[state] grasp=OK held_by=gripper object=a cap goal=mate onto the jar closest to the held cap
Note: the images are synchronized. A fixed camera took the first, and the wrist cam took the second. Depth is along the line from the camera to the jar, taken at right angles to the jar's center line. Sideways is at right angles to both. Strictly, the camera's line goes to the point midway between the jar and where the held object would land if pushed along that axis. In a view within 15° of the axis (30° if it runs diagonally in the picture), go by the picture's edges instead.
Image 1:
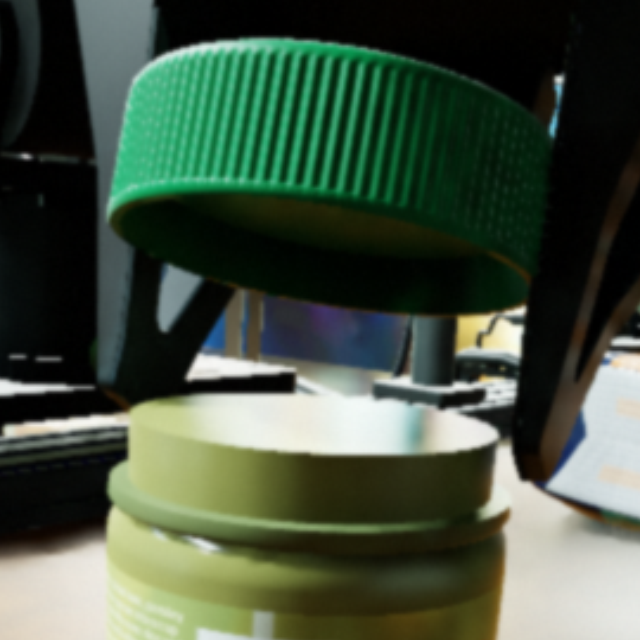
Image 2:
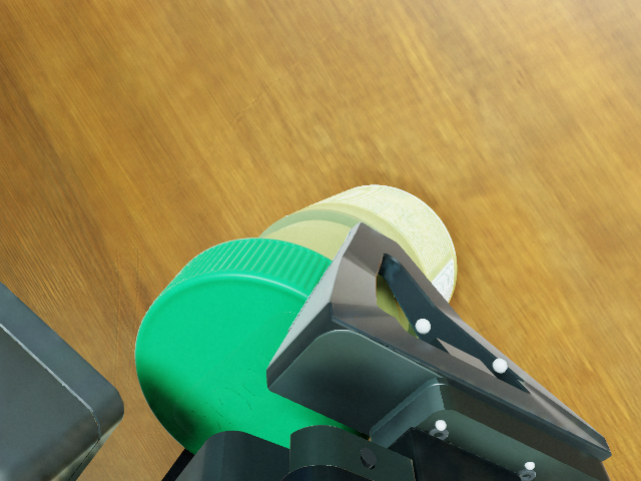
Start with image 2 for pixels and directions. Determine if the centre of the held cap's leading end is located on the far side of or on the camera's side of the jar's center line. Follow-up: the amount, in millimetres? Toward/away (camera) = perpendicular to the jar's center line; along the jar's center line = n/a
Far side, 0.2 mm
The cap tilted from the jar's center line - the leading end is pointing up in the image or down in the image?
Up
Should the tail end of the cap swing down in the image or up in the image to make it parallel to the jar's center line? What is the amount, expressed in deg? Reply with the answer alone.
Up, 15 deg
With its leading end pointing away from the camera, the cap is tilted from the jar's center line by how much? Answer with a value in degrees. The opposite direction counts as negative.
2
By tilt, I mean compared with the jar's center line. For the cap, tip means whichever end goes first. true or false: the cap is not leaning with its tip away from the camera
false
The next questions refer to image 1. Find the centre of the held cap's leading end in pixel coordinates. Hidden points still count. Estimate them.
x=323, y=264
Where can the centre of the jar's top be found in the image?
x=313, y=419
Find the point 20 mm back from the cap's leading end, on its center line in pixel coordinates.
x=345, y=133
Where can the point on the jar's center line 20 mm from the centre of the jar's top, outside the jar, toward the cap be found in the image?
x=321, y=291
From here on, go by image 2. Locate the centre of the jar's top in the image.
x=310, y=316
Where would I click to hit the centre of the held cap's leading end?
x=273, y=344
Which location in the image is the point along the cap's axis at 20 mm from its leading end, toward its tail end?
x=250, y=388
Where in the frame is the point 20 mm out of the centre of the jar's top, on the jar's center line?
x=281, y=339
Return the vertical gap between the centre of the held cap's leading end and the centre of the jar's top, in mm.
24.0 mm
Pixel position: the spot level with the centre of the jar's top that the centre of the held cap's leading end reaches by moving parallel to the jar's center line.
x=309, y=316
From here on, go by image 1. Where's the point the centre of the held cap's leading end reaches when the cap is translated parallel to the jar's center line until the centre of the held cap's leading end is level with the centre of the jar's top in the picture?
x=313, y=420
